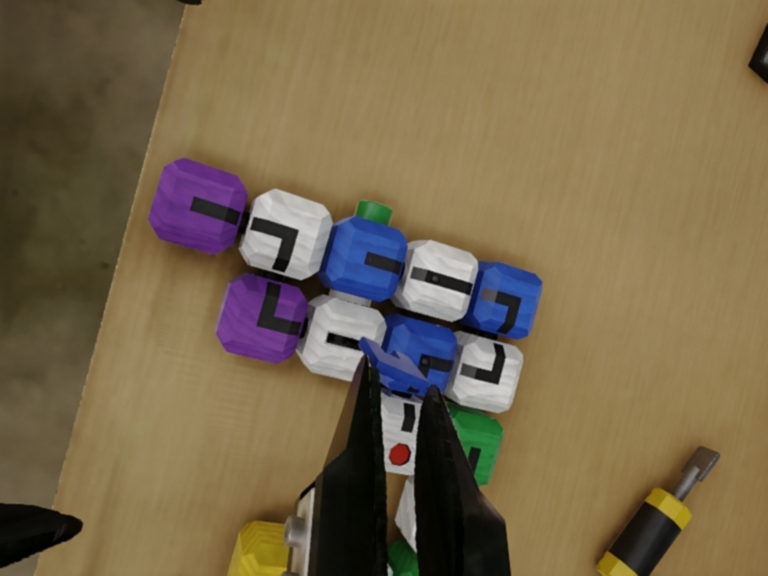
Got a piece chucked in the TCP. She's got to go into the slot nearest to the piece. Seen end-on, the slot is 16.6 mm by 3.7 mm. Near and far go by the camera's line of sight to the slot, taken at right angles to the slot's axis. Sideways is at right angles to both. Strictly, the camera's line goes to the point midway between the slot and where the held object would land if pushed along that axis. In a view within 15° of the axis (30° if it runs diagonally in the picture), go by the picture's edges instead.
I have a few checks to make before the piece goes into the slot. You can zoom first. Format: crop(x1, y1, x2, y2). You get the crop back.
crop(290, 280, 430, 420)
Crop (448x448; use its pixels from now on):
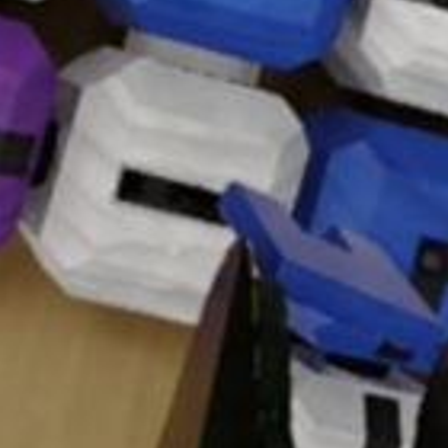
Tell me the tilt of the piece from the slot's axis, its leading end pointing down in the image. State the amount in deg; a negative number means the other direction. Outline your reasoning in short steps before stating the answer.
Leading end at (290, 215)
20 mm back along its center line: (351, 299)
If it were straight, that would be at (365, 254)
The difference has a component of 46.2 px down in the image
At about 12.22 px/mm, that's 46.2 / 12.22 = 3.8 mm
Its back end leans asin(3.8 / 20) = 11° that way, so its leading end points up in the image
Final answer: -11
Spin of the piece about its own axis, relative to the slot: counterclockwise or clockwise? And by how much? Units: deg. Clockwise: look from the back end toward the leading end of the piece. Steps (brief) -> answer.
Across its leading end, its midline runs from (285, 224) to (296, 205)
Matched to the slot, that would run from (287, 225) to (294, 204)
So it's rolled about 9° clockwise
Final answer: 9° clockwise
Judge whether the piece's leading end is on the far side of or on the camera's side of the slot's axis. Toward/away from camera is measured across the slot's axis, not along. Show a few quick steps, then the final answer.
Leading end at (290, 215), slot at (188, 201)
Gap along the axis ≈ 42.9 mm
Pushed straight in, it lands at (176, 155)
Its miss has a component of 33.1 px towards the camera
Scale that way ≈ 8.26 px/mm
Offset = 33.1 / 8.26 = 4.0 mm
Final answer: camera's side
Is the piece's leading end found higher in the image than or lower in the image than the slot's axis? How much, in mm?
4.0 mm higher
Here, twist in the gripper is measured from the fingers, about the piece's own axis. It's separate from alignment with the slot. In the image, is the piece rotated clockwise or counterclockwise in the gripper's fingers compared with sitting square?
clockwise
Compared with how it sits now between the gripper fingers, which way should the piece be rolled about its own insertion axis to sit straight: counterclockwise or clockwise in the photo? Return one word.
counterclockwise
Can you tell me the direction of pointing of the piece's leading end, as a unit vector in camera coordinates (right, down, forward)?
[-0.26, -0.25, 0.93]
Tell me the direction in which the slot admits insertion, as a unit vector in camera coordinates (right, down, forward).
[-0.31, -0.06, 0.95]
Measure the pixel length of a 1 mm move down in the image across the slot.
8.7
